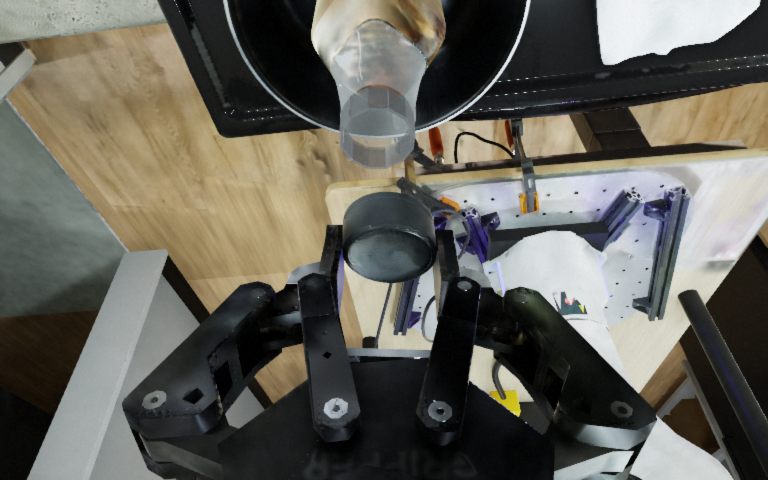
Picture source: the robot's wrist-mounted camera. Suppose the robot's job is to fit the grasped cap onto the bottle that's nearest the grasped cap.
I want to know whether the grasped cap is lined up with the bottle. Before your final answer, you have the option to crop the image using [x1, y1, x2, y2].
[250, 80, 480, 310]
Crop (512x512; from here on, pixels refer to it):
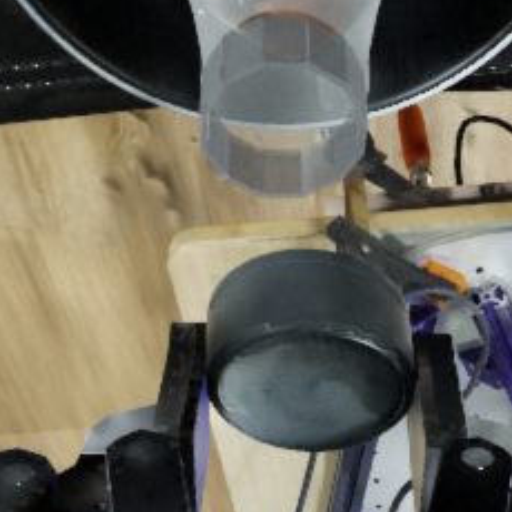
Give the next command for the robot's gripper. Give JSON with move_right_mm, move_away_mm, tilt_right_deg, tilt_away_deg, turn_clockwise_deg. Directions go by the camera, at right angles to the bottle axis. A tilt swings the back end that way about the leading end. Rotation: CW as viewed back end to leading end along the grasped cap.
{"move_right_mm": -4.4, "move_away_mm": -20.0, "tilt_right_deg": 0, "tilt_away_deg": -1, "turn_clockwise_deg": 0}
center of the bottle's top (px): (283, 134)
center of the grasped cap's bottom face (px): (308, 317)
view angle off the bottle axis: 37°
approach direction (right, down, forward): [-0.01, -0.76, 0.65]
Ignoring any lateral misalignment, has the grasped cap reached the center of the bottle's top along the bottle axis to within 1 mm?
no
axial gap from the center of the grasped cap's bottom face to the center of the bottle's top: 32.2 mm
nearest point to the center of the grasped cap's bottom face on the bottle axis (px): (283, 243)
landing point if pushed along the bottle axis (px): (305, 209)
